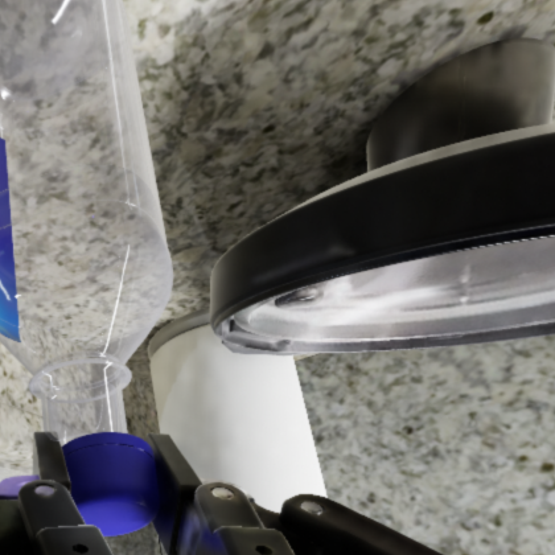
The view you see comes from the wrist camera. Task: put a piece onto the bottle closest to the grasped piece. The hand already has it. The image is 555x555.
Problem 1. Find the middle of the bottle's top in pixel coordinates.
(86, 446)

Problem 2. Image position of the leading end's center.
(102, 459)

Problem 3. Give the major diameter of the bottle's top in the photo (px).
83 px

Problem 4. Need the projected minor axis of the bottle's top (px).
24 px

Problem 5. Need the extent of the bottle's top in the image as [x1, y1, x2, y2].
[45, 432, 128, 457]

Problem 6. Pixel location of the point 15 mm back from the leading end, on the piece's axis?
(107, 504)

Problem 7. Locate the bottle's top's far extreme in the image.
(88, 457)

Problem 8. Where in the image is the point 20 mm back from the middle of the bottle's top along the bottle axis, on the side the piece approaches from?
(93, 510)

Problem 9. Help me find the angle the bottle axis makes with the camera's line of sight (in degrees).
73°

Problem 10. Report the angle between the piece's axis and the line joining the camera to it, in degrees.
59°

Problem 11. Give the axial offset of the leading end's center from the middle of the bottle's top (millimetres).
5 mm

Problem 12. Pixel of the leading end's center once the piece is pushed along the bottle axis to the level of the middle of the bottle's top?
(101, 444)

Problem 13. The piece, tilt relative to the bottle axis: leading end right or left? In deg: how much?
right, 1°

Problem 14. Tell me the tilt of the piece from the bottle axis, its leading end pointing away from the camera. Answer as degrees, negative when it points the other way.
16

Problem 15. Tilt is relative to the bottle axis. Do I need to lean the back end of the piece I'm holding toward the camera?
No.

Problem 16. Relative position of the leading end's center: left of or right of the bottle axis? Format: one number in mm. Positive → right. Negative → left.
4
